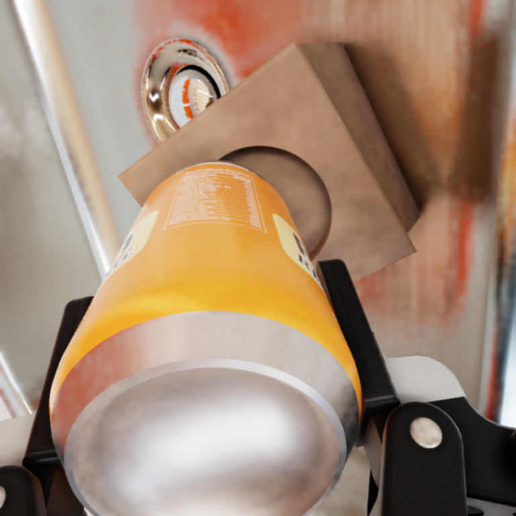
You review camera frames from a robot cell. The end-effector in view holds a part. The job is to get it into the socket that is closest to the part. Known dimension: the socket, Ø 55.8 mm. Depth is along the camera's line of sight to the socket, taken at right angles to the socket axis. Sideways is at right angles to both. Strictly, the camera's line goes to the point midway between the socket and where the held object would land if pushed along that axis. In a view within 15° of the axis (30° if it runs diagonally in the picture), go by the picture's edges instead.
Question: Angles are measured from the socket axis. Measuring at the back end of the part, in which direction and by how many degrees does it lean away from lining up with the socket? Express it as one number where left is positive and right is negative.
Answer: -11.5°
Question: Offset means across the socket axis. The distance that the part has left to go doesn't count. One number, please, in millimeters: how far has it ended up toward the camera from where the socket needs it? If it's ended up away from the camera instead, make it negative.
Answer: -9.2 mm
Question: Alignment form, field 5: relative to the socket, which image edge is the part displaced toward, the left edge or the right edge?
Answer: Left edge
